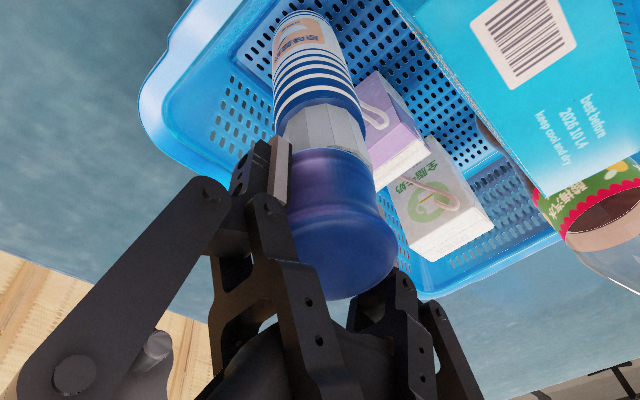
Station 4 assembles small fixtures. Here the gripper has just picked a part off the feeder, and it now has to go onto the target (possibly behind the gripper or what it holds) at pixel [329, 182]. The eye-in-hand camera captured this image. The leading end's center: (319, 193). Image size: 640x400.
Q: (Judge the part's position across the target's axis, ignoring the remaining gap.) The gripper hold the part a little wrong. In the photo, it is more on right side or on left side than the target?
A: Left side
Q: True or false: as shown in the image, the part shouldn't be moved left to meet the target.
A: True
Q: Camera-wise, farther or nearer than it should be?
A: Nearer
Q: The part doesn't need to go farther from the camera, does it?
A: Yes, it does.
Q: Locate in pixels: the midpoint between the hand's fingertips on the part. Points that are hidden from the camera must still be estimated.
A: (317, 191)
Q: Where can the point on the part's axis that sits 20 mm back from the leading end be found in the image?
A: (323, 228)
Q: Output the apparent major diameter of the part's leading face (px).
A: 111 px
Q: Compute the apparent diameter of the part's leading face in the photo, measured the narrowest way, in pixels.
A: 83 px
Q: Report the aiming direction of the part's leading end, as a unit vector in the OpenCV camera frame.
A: [-0.09, -0.68, 0.73]
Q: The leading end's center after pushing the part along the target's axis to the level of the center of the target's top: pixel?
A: (317, 178)
